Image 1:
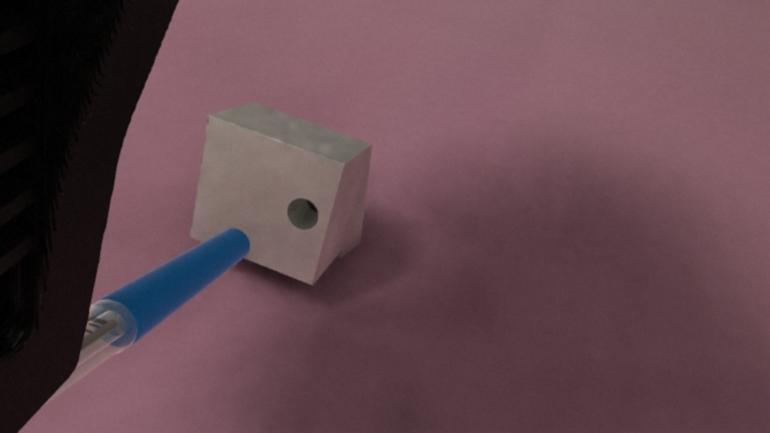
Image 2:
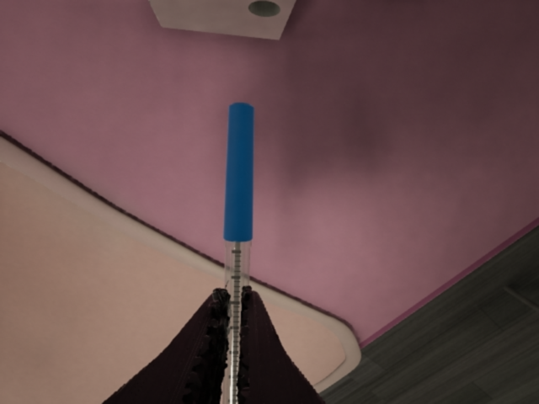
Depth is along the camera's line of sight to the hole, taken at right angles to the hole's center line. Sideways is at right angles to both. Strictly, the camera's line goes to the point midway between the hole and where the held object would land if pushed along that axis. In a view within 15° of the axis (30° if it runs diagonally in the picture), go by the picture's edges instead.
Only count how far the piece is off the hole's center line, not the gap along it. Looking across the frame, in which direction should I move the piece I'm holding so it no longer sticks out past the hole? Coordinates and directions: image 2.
To the right.
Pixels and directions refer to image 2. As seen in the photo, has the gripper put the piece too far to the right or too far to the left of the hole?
It has put it too far to the left.
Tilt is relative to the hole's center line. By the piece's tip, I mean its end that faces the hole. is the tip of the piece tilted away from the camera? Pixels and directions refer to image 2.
yes
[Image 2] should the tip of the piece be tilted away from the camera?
no
